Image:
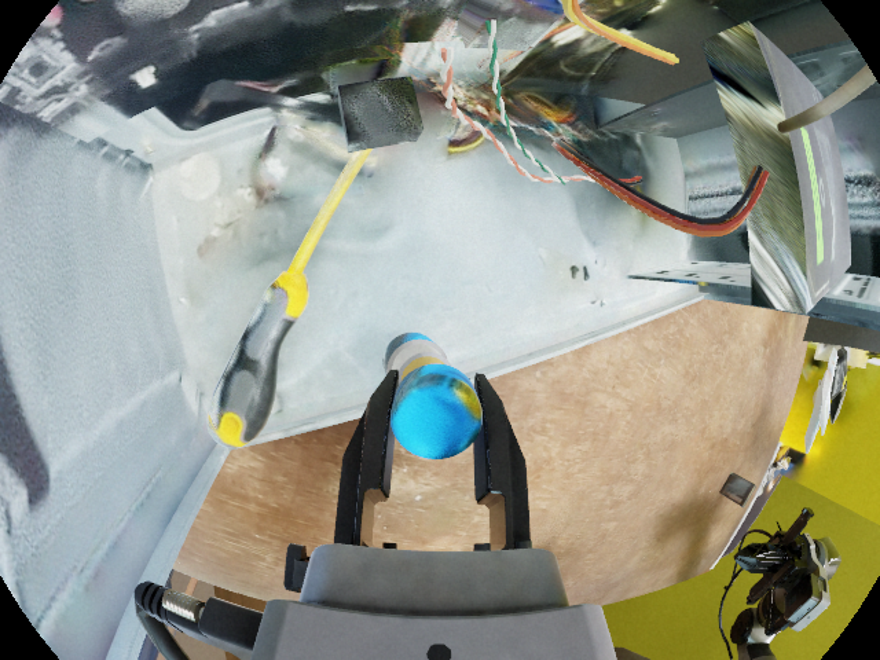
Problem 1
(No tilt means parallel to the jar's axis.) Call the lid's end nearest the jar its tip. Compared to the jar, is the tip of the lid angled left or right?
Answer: Right.
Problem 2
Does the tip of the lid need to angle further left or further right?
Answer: Further left
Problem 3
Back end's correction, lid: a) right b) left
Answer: a
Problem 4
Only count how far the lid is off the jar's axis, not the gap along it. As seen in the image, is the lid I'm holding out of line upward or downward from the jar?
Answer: downward
